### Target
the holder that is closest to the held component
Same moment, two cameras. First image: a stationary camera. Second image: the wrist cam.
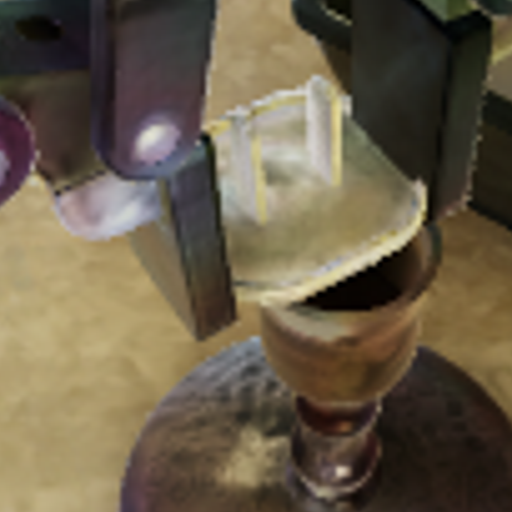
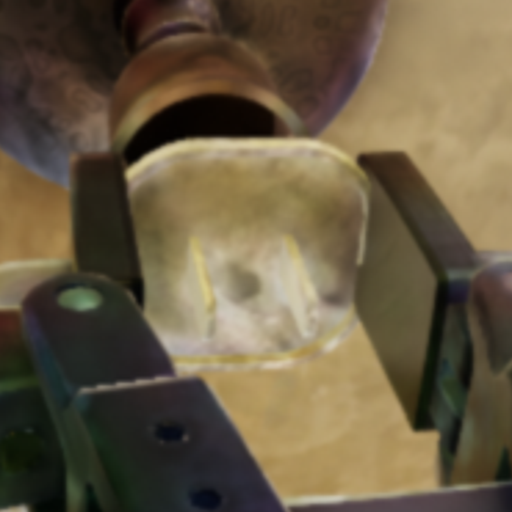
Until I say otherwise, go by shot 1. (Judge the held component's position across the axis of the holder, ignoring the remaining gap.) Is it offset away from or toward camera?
Away

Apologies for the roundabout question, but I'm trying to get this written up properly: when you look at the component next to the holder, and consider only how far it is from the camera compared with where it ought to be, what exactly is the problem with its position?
It's too far from the camera

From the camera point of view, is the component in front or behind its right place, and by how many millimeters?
Behind, 5 mm

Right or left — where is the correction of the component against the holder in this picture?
Right

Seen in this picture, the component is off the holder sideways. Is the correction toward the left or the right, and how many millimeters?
Toward the right, 8 mm

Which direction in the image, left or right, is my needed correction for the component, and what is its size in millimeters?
Right, 8 mm
